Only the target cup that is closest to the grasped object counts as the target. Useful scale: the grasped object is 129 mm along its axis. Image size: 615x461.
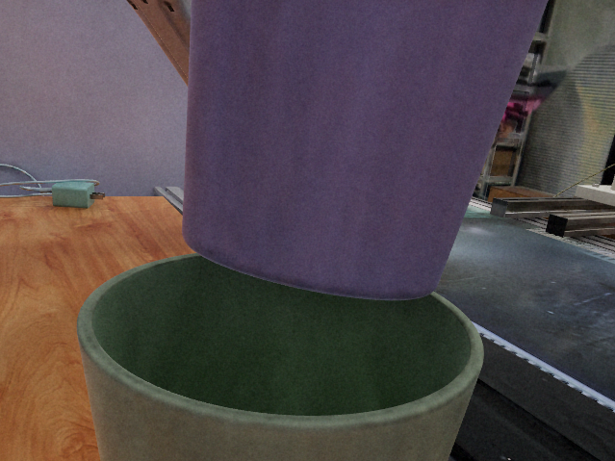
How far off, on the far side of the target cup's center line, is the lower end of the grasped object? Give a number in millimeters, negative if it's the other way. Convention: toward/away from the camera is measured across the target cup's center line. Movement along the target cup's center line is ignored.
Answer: 10.0
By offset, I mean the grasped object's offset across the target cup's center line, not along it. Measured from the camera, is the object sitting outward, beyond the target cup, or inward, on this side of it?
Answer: Outward
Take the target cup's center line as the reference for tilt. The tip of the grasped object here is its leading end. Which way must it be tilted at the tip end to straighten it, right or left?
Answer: right
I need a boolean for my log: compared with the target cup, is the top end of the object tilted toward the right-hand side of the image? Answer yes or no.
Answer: yes
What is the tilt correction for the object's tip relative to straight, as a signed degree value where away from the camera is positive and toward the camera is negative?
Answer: +7°
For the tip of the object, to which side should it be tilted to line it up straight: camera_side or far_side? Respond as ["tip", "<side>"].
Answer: ["tip", "far_side"]
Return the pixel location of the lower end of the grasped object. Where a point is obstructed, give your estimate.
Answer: [309, 262]
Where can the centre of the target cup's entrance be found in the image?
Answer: [287, 308]
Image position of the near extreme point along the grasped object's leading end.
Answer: [311, 294]
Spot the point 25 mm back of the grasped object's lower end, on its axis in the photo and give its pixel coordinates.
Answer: [331, 159]
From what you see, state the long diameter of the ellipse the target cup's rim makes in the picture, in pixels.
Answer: 375
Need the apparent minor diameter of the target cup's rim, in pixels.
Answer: 159
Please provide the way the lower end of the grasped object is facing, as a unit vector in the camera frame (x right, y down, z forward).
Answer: [-0.21, 0.96, 0.21]
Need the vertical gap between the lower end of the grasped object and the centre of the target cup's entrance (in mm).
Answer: 8.0
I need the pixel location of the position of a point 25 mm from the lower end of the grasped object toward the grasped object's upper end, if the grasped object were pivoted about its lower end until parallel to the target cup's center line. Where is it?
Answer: [320, 158]
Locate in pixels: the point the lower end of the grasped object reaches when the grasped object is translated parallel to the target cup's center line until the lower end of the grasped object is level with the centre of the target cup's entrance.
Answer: [306, 293]
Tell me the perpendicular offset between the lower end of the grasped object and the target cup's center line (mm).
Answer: 10.8
